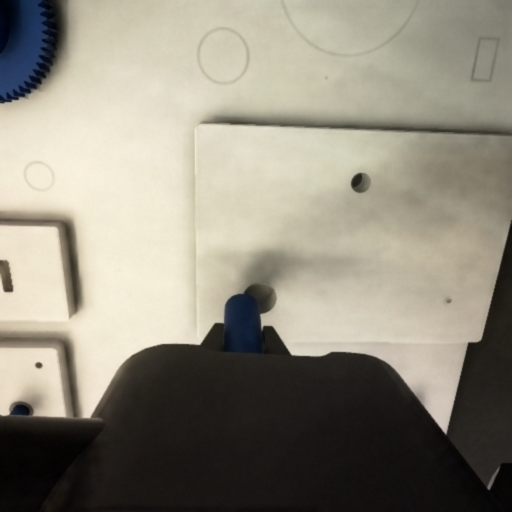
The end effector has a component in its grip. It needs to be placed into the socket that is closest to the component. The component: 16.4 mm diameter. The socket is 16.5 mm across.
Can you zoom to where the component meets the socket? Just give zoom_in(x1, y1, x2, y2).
zoom_in(180, 260, 310, 390)
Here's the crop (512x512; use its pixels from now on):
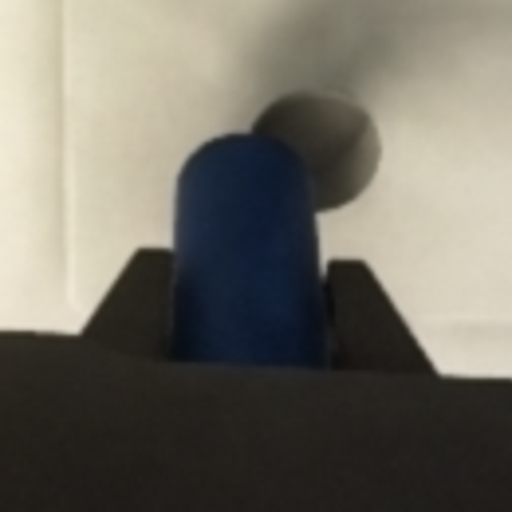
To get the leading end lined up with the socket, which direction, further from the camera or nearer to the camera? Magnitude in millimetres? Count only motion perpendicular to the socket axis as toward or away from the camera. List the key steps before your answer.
Leading end at [244, 190], socket at [314, 152]
Gap along the axis ≈ 11.1 mm
Pushed straight in, it lands at [243, 150]
Its miss has a component of 7.9 px nearer to the camera
Scale that way ≈ 7.25 px/mm
Offset = 7.9 / 7.25 = 1.1 mm
Final answer: Further, 1.1 mm
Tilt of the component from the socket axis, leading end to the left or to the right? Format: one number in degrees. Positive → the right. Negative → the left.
+1
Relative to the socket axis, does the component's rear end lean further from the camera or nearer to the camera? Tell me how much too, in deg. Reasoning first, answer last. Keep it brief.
Leading end at [244, 190]
30 mm back along its center line: [248, 349]
If it were straight, that would be at [249, 323]
The difference has a component of 27.1 px further from the camera
At about 8.58 px/mm, that's 27.1 / 8.58 = 3.2 mm
Its rear end leans asin(3.2 / 30) = 6° that way, so its leading end points nearer to the camera
Final answer: Further, 6 deg
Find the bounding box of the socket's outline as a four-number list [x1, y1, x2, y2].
[247, 90, 380, 212]
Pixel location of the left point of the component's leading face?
[175, 195]
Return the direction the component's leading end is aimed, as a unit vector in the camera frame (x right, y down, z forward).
[-0.04, -0.43, 0.90]
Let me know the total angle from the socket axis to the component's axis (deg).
6 deg
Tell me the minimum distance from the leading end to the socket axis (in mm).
8.9 mm
